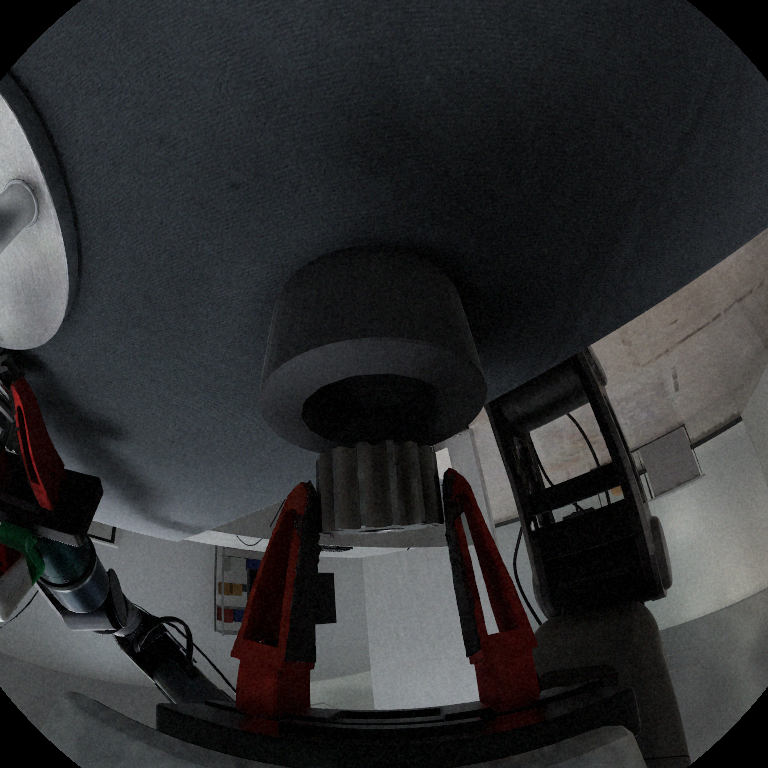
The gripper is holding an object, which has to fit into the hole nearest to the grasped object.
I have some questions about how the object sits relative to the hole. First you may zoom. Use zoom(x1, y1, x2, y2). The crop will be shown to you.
zoom(230, 330, 480, 580)
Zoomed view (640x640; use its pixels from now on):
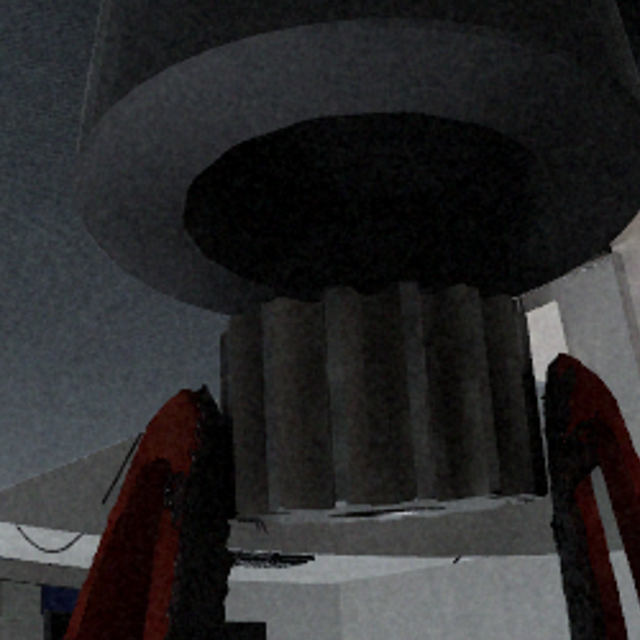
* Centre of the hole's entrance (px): (368, 220)
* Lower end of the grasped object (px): (373, 329)
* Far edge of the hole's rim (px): (373, 294)
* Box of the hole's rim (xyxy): [182, 111, 553, 295]
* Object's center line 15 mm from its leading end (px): (381, 435)
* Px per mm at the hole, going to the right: 8.5
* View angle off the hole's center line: 61°
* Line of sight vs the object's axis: 75°
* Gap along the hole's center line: 4.6 mm
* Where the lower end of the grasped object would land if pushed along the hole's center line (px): (371, 299)
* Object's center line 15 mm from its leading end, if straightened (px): (381, 433)
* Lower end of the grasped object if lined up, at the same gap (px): (371, 255)

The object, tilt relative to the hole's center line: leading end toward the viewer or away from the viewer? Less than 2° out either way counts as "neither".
Toward

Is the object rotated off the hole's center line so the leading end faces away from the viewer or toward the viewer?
Toward

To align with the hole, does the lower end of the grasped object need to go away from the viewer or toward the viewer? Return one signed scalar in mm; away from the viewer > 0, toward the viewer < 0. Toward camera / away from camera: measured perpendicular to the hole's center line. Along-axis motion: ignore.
-23.4

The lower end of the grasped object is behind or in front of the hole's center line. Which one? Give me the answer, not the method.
Behind
